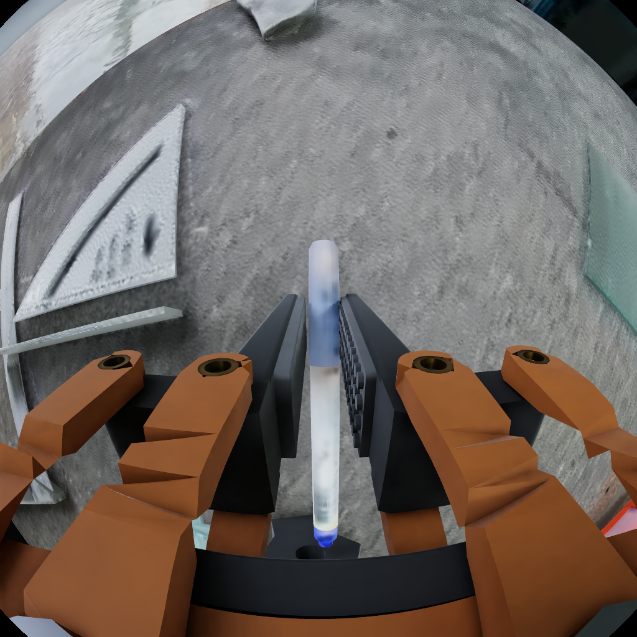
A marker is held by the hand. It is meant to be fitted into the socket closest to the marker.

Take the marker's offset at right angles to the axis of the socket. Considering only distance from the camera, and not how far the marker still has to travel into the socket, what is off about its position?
It is too close to the camera
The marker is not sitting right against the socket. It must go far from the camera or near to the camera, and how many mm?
Far from the camera, by 3 mm.
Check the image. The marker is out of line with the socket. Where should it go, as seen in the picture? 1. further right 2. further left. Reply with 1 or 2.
2
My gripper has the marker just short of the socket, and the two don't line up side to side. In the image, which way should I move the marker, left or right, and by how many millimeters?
Left, 7 mm
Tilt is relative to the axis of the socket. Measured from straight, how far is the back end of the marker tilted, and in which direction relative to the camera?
9°, toward the camera
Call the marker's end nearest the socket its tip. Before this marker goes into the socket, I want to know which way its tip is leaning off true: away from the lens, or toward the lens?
Away from the lens
